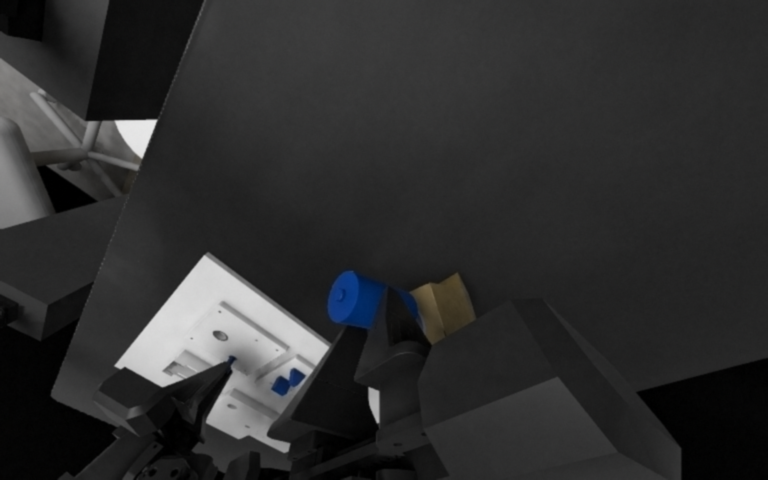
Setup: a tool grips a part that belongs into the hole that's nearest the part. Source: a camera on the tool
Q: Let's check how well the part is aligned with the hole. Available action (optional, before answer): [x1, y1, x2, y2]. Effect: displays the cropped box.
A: [290, 220, 440, 370]
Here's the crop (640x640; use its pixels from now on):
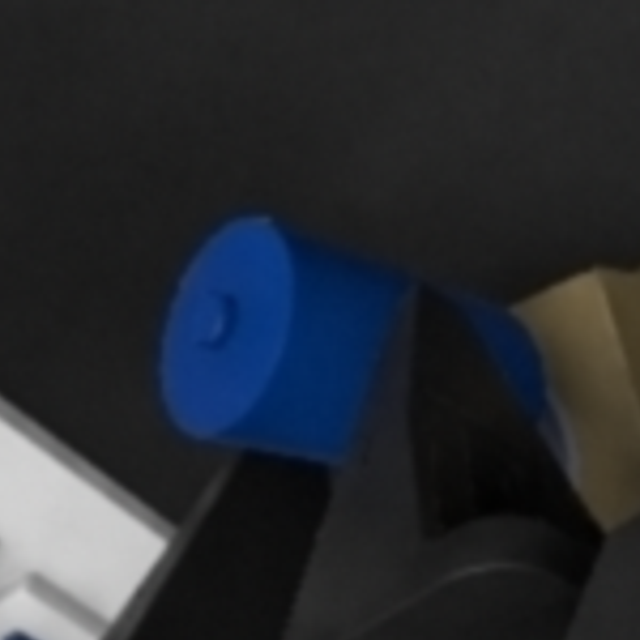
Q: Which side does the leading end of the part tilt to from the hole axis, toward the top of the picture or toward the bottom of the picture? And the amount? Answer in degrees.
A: Down, 9.7 deg
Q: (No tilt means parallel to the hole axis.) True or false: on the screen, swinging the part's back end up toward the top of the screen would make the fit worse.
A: True
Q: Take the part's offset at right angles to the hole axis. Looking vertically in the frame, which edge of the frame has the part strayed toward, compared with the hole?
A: The top edge
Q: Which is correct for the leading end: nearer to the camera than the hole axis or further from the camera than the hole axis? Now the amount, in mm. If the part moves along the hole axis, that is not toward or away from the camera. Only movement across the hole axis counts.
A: Nearer, 3.4 mm
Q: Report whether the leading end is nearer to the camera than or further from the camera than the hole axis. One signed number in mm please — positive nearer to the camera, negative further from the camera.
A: 3.4
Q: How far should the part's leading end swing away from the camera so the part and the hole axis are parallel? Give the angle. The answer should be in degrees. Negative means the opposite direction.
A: 1.5
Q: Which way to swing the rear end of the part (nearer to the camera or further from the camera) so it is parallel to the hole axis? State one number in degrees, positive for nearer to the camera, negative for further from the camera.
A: 1.5
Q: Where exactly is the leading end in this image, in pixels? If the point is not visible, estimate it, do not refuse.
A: (476, 393)
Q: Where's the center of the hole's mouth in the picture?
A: (493, 461)
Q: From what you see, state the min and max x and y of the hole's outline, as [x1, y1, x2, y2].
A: [426, 366, 569, 563]
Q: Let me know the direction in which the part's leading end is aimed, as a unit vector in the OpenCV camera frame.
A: [0.71, 0.38, 0.60]
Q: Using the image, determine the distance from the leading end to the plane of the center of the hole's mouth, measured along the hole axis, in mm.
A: 8.2 mm
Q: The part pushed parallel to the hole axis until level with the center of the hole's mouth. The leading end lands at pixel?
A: (504, 394)
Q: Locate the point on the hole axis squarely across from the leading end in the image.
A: (465, 463)
